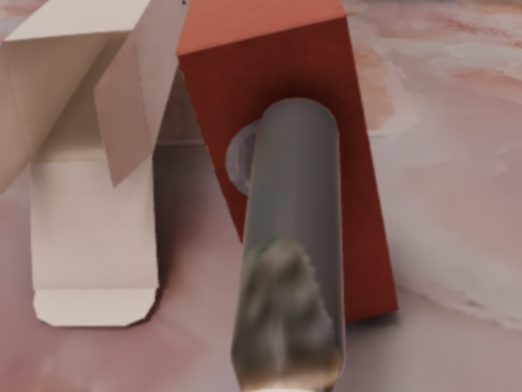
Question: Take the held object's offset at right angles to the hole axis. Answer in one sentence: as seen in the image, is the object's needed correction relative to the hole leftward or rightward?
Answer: Its needed correction is leftward.
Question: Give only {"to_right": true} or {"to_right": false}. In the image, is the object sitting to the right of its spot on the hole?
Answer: {"to_right": true}
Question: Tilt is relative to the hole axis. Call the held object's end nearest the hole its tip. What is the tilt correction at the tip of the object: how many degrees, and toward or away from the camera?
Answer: 11° away from the camera
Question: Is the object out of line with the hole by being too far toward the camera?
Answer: Yes
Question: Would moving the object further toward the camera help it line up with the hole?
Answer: No
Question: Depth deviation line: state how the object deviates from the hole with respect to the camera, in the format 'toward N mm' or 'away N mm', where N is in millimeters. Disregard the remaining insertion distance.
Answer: toward 9 mm
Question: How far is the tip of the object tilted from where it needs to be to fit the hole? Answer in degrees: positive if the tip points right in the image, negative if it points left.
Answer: +8°
